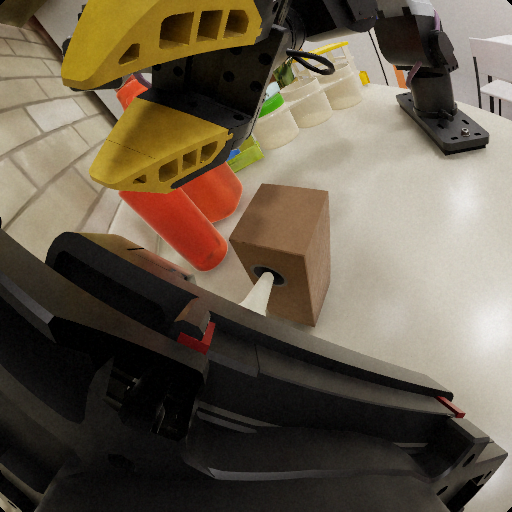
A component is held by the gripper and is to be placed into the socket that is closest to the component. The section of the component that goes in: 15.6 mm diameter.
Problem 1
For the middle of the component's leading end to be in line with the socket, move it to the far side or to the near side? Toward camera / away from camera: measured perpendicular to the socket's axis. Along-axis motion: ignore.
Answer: far side

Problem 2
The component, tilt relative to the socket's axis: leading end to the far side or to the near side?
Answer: far side

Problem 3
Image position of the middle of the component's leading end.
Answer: (269, 273)

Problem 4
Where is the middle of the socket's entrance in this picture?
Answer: (268, 276)

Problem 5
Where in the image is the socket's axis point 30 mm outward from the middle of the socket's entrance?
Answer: (246, 323)

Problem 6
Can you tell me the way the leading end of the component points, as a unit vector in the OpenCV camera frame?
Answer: [0.38, -0.70, 0.60]

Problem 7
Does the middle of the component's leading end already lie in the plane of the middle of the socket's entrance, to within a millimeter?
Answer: yes

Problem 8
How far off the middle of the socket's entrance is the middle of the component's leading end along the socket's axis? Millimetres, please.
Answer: 0.7 mm

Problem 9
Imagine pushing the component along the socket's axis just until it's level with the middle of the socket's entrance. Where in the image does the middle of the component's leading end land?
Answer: (270, 272)

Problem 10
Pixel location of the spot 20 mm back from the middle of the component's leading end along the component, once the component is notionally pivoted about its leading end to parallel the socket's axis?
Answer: (254, 306)
